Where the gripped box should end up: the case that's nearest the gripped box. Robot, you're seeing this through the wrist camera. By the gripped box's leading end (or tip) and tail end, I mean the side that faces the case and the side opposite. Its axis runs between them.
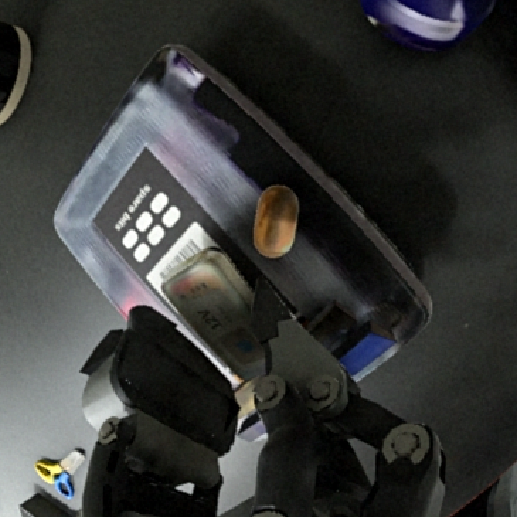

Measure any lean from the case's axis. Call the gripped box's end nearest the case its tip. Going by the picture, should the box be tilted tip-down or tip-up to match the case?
tip-down
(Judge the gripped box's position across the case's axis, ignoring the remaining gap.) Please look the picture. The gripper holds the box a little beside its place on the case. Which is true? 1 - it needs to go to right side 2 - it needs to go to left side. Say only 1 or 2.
2
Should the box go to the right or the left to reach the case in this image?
The left
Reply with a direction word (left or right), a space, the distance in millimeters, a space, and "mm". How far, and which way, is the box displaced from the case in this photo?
right 13.1 mm
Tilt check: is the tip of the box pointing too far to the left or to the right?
left
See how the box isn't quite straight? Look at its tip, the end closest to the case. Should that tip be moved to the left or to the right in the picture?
Right
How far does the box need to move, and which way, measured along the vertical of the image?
15.5 mm toward the top
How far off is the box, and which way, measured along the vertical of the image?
15.5 mm toward the bottom
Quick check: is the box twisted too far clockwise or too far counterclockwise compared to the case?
clockwise
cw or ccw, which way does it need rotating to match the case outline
ccw
